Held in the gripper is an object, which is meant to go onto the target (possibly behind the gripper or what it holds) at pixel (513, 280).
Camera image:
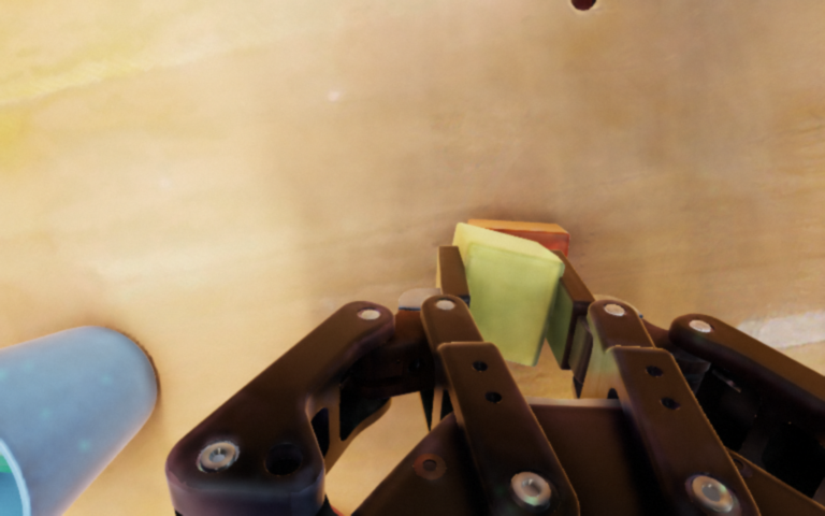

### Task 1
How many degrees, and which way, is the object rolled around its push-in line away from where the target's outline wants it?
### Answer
8.7° clockwise.
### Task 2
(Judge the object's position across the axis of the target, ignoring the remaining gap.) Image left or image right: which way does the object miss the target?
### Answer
Image left
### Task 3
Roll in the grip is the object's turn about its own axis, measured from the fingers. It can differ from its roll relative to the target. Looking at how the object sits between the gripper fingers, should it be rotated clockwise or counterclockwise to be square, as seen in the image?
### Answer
Counterclockwise
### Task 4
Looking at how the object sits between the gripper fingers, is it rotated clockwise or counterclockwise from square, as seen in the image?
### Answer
Clockwise
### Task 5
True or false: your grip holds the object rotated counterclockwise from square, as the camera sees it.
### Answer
False
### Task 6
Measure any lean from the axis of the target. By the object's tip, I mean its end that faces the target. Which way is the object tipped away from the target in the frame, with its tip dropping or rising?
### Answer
rising
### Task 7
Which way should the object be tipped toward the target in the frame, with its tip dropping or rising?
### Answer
dropping
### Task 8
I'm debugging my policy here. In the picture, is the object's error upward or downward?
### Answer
Upward
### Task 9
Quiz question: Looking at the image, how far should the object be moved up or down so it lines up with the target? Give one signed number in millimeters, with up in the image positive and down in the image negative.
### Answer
-3 mm
